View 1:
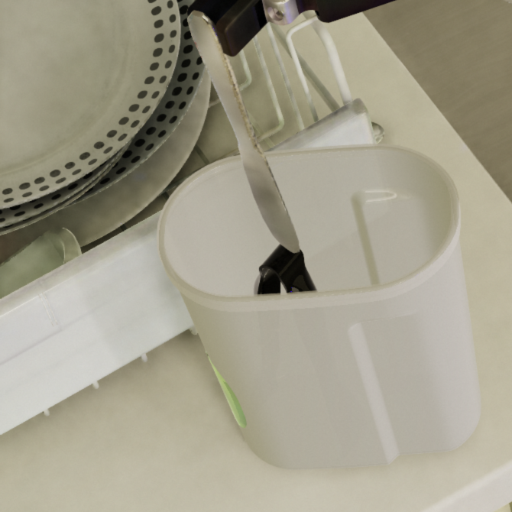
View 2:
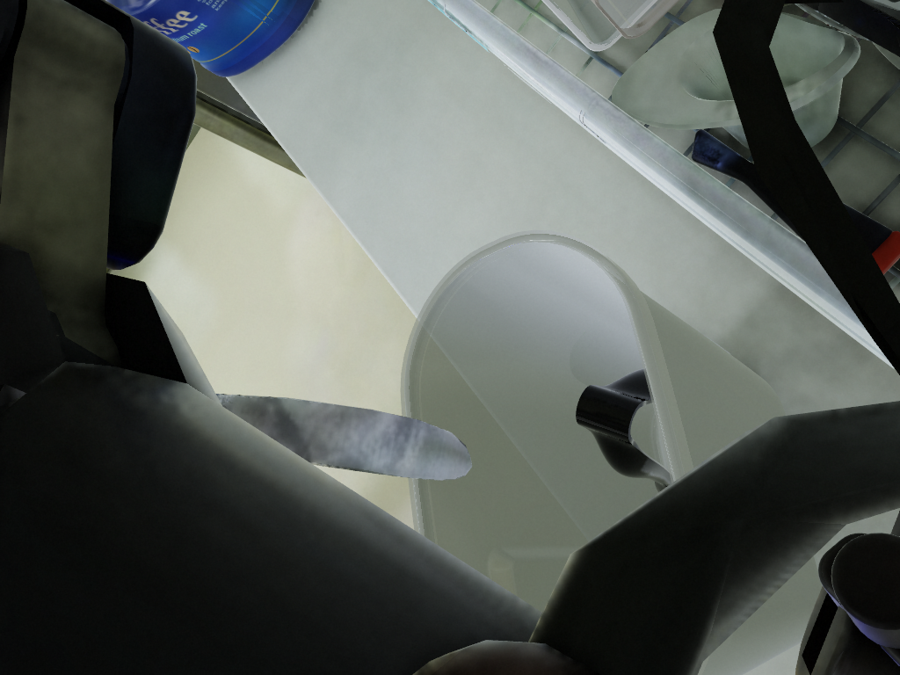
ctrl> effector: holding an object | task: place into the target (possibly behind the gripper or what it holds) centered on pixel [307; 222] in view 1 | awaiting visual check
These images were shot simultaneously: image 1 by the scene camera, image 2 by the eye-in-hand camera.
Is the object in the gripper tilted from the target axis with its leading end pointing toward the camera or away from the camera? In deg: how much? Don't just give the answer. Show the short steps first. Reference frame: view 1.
If it were straight, the object would be seen about 37° from end-on
It's seen about 34° from end-on
Its tail end leans 37 - 34 = 3° toward the camera, so its leading end points away from the camera
Answer: away, 3°

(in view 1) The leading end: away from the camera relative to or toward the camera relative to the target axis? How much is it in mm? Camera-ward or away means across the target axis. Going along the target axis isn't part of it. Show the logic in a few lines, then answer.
View 1: leading end at (293, 251), target at (307, 222)
View 2: leading end at (470, 465), target at (529, 470)
Let g be the gap along the axis, d the offset away from view 1's camera, and s the offset to the right in view 1
s ≈ -11.8 mm
In view 1 it looks -13.5 mm out along the axis: 0.61 g + 0.79 d = -13.5
In view 2 it looks 20.0 mm out along the axis: 0.53 g - 0.7 d - 0.49 s = 20.0
Solving: g = 2.1 mm, d = -18.7 mm
Answer: toward, 18.7 mm

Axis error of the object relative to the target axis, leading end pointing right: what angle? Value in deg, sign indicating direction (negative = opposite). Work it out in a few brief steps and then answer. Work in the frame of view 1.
Leading end at (293, 251)
50 mm back along its center line: (274, 203)
If it were straight, that would be at (277, 196)
The difference has a component of 4.4 px left
At about 1.89 px/mm, that's 4.4 / 1.89 = 2.3 mm
Its tail end leans asin(2.3 / 50) = 3° that way, so its leading end points right
Answer: 3

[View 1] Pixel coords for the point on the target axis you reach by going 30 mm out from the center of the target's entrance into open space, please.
(298, 189)

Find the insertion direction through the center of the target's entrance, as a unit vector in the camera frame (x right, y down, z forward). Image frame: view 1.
[0.12, 0.54, 0.84]

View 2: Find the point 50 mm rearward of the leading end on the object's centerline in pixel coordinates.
(361, 449)

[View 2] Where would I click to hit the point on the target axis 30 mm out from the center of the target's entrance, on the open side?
(476, 462)

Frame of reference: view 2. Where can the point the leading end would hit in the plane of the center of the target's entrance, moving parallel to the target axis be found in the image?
(474, 465)

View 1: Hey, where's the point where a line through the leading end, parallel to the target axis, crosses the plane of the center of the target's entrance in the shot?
(294, 254)

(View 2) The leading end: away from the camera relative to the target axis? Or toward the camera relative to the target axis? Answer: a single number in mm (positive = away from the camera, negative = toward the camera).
22.2

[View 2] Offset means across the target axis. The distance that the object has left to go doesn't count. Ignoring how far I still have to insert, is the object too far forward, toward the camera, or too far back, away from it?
It's too far back.
